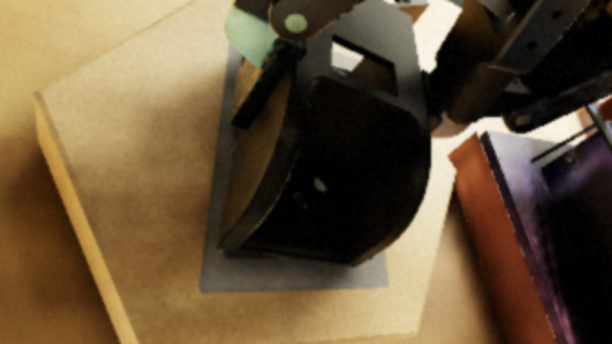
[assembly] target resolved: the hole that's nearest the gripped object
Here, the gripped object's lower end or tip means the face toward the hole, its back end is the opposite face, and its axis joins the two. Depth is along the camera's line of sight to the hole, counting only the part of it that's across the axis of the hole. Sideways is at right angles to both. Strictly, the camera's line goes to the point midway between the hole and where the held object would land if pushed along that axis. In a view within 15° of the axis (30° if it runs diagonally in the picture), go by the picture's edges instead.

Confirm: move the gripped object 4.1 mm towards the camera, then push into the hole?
No. That move goes the wrong way. Swing the gripped object's back end 3.1° left and 2.7° towards the camera, pivoting on its lower end. Twist it 5.3° counterclockwise, as seen from its back end. Move the gripped object 4.1 mm away from the camera. Then slide it straight in.
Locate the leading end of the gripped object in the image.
(301, 144)
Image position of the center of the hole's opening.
(303, 141)
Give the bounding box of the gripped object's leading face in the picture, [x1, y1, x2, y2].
[213, 40, 357, 269]
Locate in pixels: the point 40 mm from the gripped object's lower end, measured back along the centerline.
(364, 78)
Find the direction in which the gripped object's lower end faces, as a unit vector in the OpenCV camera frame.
[-0.60, 0.52, 0.61]
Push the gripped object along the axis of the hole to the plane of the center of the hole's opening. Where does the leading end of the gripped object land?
(298, 148)
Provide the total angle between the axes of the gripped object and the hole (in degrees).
4.1°
